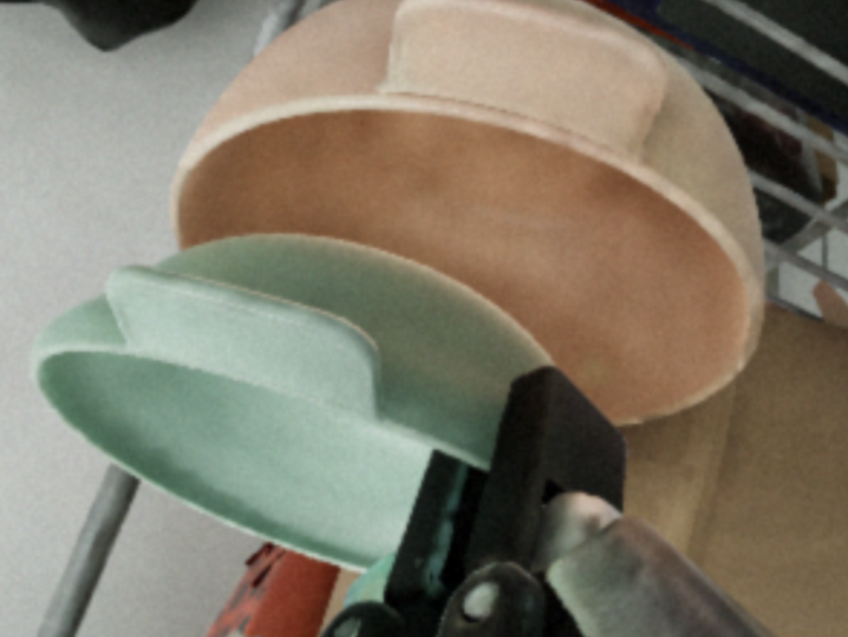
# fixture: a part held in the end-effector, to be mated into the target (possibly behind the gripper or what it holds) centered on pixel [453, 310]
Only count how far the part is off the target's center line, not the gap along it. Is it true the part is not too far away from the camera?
No
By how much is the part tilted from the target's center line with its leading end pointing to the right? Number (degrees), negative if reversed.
+1
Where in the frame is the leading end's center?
(367, 338)
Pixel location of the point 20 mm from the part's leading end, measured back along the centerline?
(337, 421)
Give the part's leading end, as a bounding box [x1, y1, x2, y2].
[195, 227, 551, 419]
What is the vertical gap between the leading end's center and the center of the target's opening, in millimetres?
3.1 mm
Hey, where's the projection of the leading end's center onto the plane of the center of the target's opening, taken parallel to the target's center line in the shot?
(371, 326)
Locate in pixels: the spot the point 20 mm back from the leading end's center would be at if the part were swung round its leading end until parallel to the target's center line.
(338, 422)
